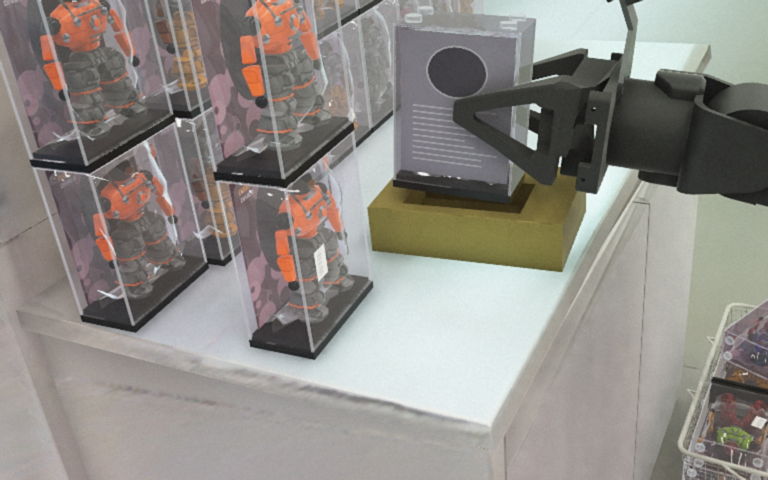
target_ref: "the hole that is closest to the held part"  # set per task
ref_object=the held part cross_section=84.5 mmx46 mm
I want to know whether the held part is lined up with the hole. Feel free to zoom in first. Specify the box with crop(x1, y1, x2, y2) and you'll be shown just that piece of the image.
crop(280, 0, 580, 300)
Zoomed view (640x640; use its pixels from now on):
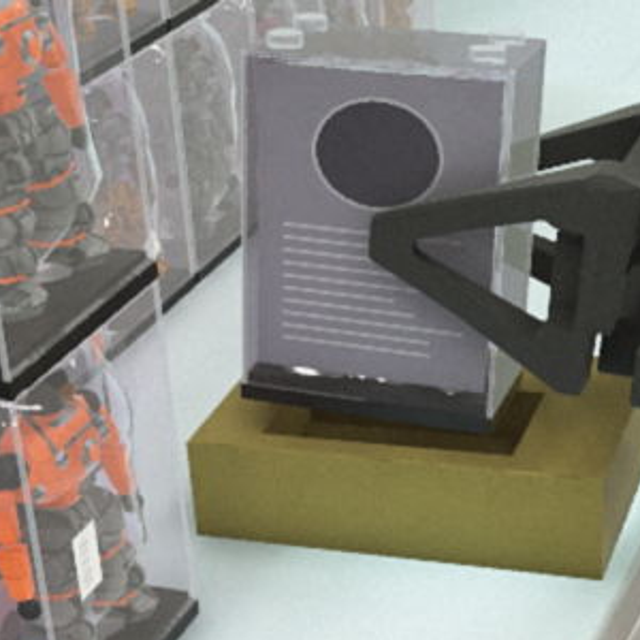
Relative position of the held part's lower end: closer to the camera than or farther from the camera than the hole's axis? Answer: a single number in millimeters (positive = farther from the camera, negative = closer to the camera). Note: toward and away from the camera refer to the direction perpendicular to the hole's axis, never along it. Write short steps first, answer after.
Lower end at (382, 389), hole at (403, 413)
Gap along the axis ≈ 7.0 mm
Pushed straight in, it lands at (384, 408)
Its miss has a component of 5.8 px farther from the camera
Scale that way ≈ 1.3 px/mm
Offset = 5.8 / 1.3 = 4.5 mm
Answer: 4.5
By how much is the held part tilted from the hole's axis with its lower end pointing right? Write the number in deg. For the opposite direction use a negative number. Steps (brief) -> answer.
Lower end at (382, 389)
50 mm back along its center line: (388, 247)
If it were straight, that would be at (374, 249)
The difference has a component of 13.5 px right
At about 3.11 px/mm, that's 13.5 / 3.11 = 4.3 mm
Its tail end leans asin(4.3 / 50) = 5° that way, so its lower end points left
Answer: -5
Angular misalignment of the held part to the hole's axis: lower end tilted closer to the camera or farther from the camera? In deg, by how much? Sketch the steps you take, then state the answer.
If it were straight, the held part would be seen about 65° from end-on
It's seen about 67° from end-on
Its tail end leans 67 - 65 = 2° farther from the camera, so its lower end points closer to the camera
Answer: closer, 2 degrees
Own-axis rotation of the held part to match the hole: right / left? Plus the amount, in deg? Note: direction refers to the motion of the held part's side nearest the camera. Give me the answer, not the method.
left, 1 degree
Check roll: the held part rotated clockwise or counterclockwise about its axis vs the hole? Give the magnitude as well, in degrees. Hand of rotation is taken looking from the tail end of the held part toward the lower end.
counterclockwise, 1 degree
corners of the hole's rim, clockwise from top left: (307, 374), (545, 392), (512, 456), (260, 433)
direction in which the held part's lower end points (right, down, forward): [0.01, 0.89, 0.46]
